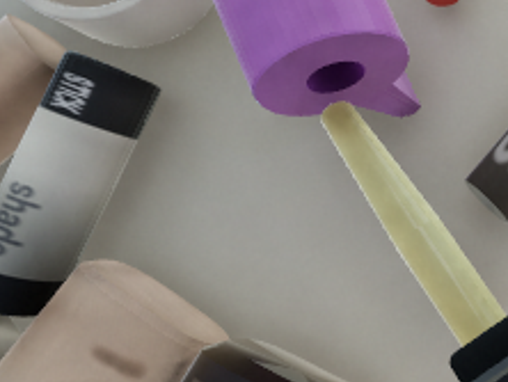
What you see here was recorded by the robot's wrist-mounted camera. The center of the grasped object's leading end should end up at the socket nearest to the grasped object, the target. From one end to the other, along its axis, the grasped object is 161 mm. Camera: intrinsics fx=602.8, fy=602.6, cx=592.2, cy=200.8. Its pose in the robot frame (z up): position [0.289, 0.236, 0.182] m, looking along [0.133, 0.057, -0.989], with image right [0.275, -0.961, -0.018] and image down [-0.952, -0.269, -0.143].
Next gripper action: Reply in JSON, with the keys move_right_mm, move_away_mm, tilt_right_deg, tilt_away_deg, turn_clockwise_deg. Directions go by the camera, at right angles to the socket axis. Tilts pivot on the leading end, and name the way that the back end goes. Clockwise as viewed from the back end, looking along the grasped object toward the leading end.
{"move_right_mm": 3.1, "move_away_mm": -2.0, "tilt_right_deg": -10, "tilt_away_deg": 1, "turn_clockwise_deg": 0}

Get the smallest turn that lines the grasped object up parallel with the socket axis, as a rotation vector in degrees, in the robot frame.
[-1, 2, -10]

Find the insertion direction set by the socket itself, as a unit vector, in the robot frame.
[0.74, 0.67, 0.00]

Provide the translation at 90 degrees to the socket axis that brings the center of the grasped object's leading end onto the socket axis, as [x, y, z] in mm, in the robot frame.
[2.3, -2.6, 1.1]

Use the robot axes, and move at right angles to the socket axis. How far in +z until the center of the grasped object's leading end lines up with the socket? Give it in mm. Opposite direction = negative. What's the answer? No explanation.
1.1
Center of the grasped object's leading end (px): (333, 109)
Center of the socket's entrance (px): (336, 77)
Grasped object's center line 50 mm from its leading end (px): (470, 303)
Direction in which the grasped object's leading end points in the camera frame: [-0.59, -0.80, 0.09]
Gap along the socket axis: 5.5 mm
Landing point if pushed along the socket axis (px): (323, 86)
